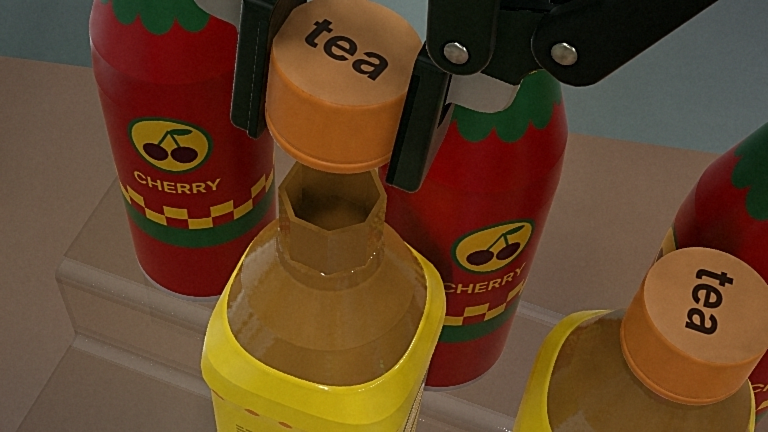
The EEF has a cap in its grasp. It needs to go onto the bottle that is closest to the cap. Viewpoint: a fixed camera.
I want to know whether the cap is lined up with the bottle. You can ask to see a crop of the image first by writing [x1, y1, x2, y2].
[130, 0, 490, 360]
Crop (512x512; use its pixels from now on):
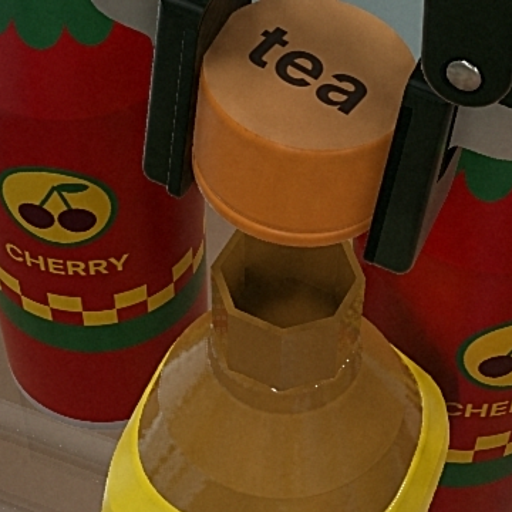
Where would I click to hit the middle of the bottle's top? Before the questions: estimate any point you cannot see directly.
[288, 272]
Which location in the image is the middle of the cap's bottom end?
[296, 169]
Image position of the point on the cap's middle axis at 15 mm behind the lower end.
[307, 98]
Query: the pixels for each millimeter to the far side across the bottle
4.8
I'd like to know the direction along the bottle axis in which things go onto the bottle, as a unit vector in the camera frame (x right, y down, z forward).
[-0.06, 0.58, 0.81]
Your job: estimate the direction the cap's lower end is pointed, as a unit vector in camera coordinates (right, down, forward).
[-0.14, 0.59, 0.79]
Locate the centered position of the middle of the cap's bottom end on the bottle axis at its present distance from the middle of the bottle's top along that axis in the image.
[293, 150]
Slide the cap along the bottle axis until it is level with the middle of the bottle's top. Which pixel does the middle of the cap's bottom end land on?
[291, 290]
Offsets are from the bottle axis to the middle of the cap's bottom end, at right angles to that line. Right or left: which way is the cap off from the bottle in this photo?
It's off to the right.
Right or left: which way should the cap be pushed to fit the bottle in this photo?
It should be pushed to the left.
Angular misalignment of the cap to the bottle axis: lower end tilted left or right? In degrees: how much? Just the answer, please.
4° left
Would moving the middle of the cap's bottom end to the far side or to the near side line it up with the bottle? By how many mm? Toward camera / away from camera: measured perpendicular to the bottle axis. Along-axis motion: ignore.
4 mm to the far side
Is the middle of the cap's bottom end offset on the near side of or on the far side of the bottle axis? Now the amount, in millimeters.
4 mm to the near side
